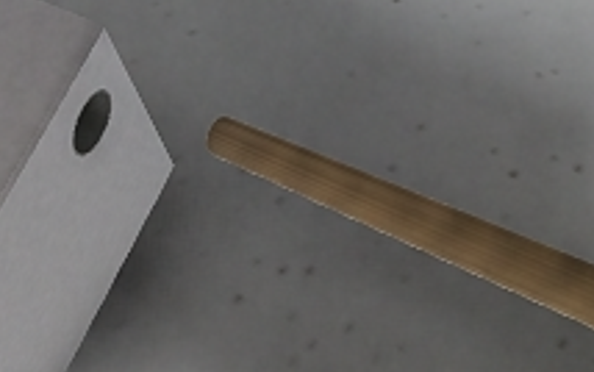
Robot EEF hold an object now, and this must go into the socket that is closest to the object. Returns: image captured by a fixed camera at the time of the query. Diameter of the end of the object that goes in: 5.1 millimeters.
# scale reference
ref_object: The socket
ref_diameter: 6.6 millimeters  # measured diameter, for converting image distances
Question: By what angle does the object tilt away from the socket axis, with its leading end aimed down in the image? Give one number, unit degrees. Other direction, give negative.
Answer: -1

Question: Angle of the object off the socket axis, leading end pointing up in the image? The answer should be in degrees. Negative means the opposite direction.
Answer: 1
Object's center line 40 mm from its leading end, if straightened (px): (585, 285)

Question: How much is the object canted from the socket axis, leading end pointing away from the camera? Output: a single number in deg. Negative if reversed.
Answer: 0

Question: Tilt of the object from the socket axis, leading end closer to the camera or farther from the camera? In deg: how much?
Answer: 0°
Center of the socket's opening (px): (92, 123)

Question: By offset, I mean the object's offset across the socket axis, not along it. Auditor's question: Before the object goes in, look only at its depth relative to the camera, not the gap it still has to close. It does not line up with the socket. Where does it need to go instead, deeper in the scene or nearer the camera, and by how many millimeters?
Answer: Nearer the camera, 4.4 mm
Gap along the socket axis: 10.4 mm
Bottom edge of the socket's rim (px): (80, 154)
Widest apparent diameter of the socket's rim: 66 px
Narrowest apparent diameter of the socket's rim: 28 px
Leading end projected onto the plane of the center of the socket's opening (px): (123, 95)
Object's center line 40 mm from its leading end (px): (583, 291)
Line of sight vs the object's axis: 72°
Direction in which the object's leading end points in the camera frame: [-0.90, -0.40, 0.16]
